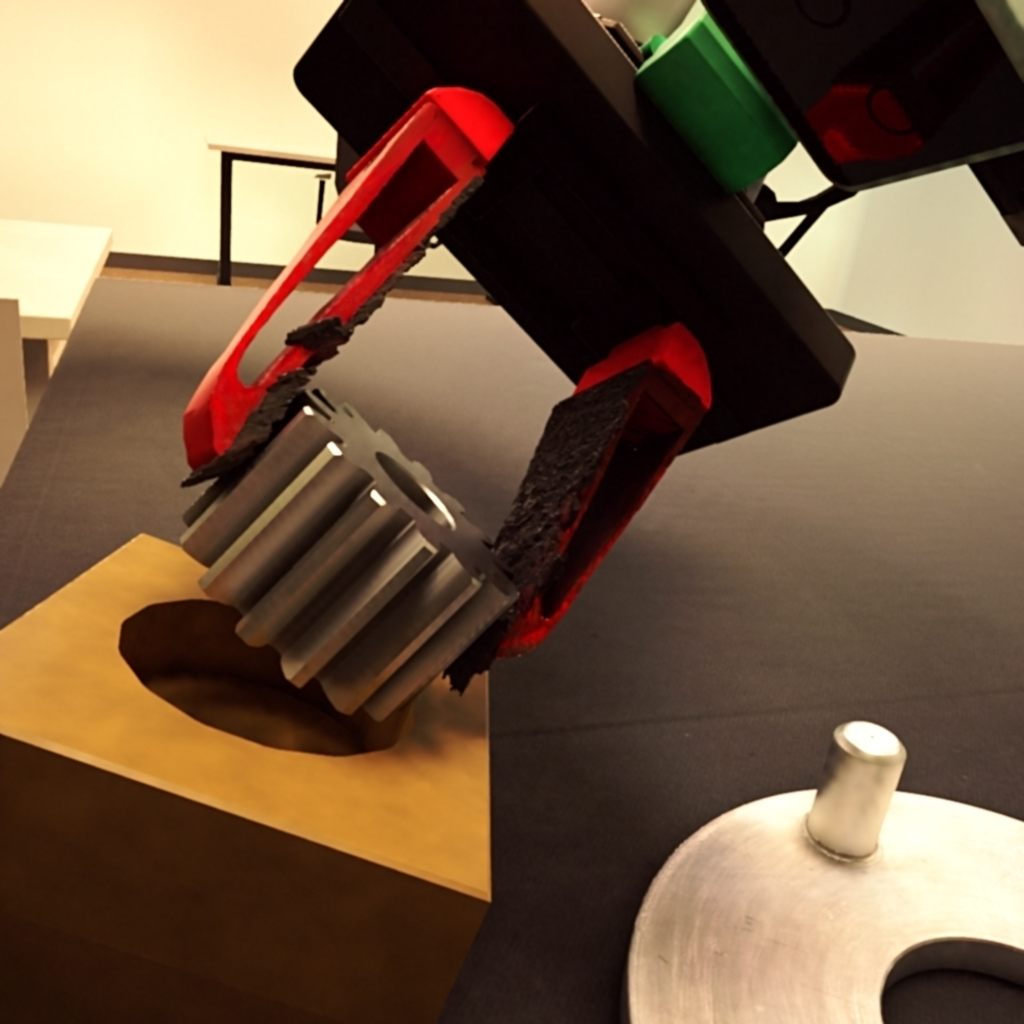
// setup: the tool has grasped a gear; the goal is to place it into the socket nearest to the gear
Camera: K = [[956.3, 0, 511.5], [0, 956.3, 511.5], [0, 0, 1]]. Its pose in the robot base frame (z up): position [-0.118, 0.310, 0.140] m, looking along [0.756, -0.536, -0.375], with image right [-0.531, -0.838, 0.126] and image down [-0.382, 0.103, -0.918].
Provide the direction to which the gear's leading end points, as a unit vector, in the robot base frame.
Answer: [0.20, 0.60, -0.78]

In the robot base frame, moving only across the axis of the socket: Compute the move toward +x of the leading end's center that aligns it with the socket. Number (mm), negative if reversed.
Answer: -1.8

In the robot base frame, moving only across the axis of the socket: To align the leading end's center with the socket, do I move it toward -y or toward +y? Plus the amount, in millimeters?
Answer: +y, 1.1 mm

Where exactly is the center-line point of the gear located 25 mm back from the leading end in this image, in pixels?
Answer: [414, 491]

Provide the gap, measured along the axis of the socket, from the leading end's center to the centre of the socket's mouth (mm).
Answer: 8.8 mm

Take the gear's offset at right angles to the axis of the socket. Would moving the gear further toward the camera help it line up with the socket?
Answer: Yes

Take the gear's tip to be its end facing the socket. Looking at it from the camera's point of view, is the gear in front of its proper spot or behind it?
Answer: behind

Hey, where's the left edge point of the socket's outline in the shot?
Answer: [124, 620]

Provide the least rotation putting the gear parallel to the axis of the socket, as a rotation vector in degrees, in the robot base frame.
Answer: [-19, 11, 4]

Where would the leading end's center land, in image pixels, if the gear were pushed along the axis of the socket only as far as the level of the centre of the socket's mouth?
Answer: [277, 664]

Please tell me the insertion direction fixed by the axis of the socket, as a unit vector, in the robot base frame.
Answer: [0.00, 0.31, -0.95]

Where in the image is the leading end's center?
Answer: [297, 611]
